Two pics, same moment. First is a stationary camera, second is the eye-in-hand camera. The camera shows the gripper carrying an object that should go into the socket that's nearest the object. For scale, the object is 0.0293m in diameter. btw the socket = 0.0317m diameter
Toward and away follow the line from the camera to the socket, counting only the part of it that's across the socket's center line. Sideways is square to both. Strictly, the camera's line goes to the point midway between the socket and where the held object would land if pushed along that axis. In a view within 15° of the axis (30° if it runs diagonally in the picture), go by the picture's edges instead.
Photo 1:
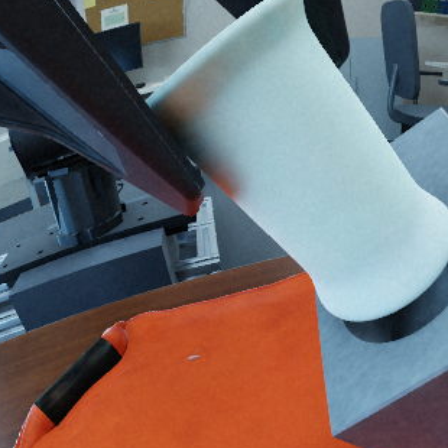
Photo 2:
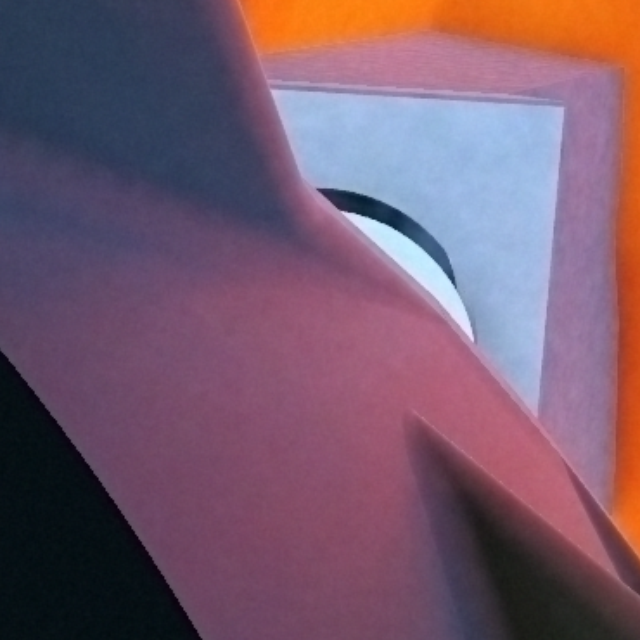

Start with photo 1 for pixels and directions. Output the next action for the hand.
Tilt the object's tail end 6.3° down in the image and 2.3° farther from the camera, pivoting on its leading end. Then slide it straight in.
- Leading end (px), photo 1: (385, 257)
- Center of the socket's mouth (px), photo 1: (401, 269)
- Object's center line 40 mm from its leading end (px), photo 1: (244, 90)
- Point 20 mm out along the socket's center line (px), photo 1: (332, 206)
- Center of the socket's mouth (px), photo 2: (317, 347)
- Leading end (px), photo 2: (321, 360)
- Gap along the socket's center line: 4.5 mm
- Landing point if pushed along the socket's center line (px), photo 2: (321, 349)
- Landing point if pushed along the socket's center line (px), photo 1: (399, 269)
